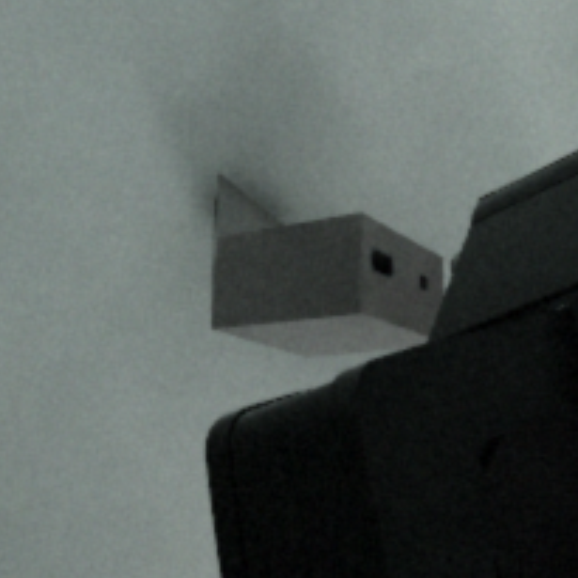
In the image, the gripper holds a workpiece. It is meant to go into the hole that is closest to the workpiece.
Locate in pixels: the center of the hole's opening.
[382, 263]
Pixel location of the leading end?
[452, 274]
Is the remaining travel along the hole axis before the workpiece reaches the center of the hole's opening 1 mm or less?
no
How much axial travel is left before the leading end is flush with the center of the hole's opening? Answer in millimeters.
17 mm
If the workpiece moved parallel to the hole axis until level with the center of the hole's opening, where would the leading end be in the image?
[376, 285]
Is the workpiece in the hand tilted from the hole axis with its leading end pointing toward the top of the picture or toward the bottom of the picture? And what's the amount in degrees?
down, 24 deg
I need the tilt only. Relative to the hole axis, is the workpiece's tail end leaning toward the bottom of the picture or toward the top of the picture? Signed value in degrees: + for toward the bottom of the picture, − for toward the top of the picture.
-24
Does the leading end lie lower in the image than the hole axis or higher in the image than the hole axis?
lower
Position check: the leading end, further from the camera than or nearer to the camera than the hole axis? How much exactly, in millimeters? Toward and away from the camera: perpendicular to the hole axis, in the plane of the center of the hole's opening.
nearer, 4 mm
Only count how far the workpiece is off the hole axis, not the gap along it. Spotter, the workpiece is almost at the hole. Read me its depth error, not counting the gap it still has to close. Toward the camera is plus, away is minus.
+4 mm
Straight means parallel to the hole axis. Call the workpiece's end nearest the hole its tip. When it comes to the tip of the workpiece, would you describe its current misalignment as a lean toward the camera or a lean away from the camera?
Toward
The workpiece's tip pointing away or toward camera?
toward
